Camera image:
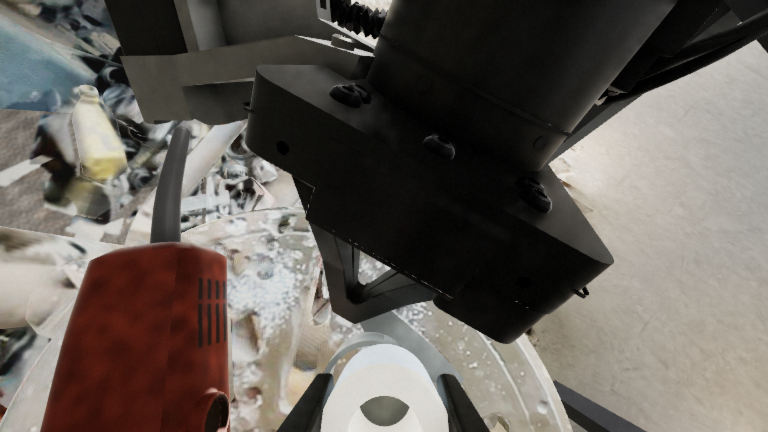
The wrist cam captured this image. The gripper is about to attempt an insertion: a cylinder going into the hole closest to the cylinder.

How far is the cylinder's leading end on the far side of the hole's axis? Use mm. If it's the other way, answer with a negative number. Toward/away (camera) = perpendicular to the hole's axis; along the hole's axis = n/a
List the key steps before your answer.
Leading end at (384, 394), hole at (369, 394)
Gap along the axis ≈ 9.4 mm
Pushed straight in, it lands at (384, 385)
Its miss has a component of 9.6 px towards the camera
Scale that way ≈ 2.84 px/mm
Offset = 9.6 / 2.84 = 3.4 mm
Answer: -3.4

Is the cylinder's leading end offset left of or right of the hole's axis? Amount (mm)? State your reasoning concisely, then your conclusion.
Leading end at (384, 394), hole at (369, 394)
Gap along the axis ≈ 9.4 mm
Pushed straight in, it lands at (384, 385)
Its miss has a component of 14.9 px right
Scale that way ≈ 2.55 px/mm
Offset = 14.9 / 2.55 = 5.8 mm
Answer: right, 5.8 mm

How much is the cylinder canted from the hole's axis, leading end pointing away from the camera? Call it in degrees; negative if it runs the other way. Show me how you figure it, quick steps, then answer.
If it were straight, the cylinder would be seen about 18° from end-on
It's seen about 17° from end-on
Its back end leans 18 - 17 = 1° towards the camera, so its leading end points away from the camera
Answer: 1

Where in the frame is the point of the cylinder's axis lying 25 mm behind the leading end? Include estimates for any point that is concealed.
(384, 426)

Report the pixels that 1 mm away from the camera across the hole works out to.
2.9

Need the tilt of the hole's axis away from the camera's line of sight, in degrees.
18°

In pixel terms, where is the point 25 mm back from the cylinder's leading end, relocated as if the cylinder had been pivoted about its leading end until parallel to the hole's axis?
(385, 427)

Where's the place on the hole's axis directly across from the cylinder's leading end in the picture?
(367, 404)
